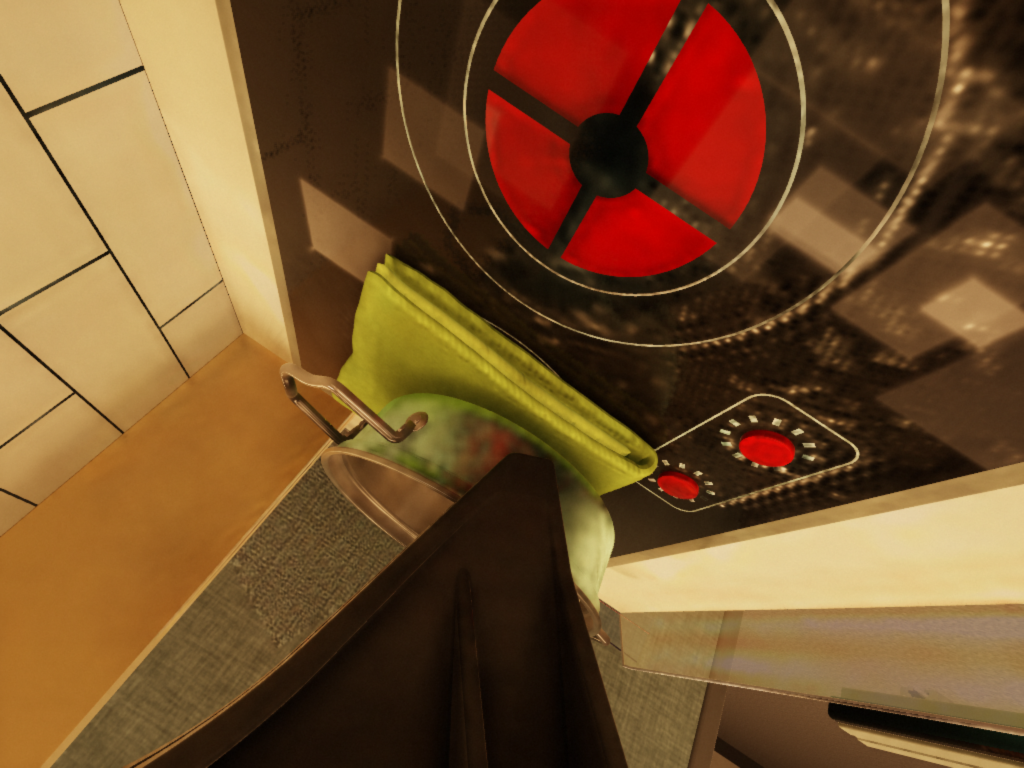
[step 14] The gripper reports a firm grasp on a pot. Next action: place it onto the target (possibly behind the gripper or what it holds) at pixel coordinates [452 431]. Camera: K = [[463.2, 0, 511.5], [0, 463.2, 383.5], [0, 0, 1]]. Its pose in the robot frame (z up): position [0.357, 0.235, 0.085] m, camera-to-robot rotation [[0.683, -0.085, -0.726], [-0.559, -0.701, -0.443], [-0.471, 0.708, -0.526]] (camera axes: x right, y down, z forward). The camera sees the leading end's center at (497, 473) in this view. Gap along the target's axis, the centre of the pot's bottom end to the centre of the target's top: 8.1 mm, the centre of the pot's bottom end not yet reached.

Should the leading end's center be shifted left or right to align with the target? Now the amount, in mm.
left, 21.8 mm
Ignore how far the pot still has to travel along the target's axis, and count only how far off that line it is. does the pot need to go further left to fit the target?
yes
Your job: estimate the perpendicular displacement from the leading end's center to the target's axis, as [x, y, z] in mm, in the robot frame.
[-20.3, 13.0, 0.0]
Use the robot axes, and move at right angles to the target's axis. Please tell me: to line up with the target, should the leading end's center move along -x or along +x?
-x
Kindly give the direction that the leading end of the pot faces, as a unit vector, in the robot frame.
[0.01, 0.00, -1.00]
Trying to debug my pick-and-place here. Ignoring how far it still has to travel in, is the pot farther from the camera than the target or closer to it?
Closer
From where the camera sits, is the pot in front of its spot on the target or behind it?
in front
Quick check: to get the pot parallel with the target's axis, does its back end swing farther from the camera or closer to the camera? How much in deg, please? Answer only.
closer, 1°
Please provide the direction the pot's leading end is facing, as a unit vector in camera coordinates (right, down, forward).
[0.48, -0.71, 0.52]
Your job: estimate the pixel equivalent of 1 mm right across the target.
2.7
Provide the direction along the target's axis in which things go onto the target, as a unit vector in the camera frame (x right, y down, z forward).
[0.47, -0.71, 0.53]
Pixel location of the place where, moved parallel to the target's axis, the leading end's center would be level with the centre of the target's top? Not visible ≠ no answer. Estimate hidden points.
(508, 455)
